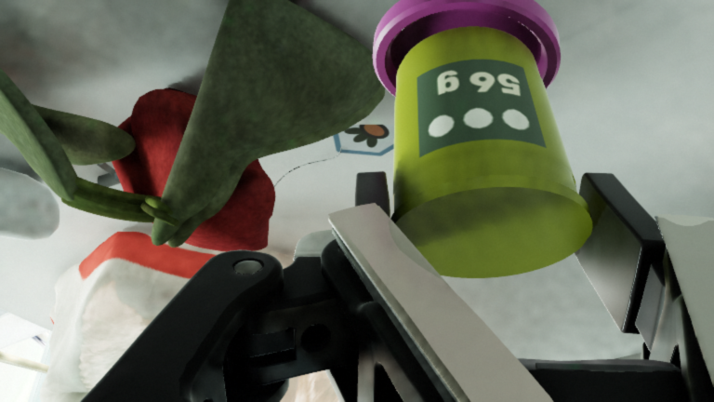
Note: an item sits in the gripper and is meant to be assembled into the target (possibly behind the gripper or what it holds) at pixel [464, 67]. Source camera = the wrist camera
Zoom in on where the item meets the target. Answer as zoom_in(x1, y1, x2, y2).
zoom_in(324, 0, 714, 390)
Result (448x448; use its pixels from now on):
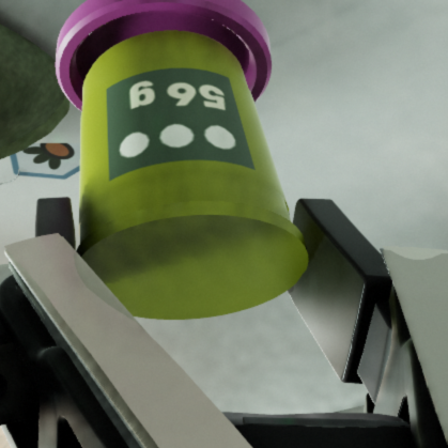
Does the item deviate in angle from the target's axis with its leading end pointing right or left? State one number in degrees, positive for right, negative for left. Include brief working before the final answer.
Leading end at [161, 84]
30 mm back along its center line: [171, 193]
If it were straight, that would be at [156, 194]
The difference has a component of 15.2 px right
At about 4.7 px/mm, that's 15.2 / 4.7 = 3.2 mm
Its back end leans asin(3.2 / 30) = 6° that way, so its leading end points left
Answer: -6
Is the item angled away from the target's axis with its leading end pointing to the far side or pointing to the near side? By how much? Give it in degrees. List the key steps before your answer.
If it were straight, the item would be seen about 51° from end-on
It's seen about 50° from end-on
Its back end leans 51 - 50 = 1° to the near side, so its leading end points to the far side
Answer: Far side, 1°
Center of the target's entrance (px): [161, 77]
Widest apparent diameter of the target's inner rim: 182 px
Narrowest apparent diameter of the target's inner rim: 118 px
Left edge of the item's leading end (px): [82, 89]
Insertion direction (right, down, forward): [0.11, -0.88, 0.47]
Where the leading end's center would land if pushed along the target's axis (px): [161, 77]
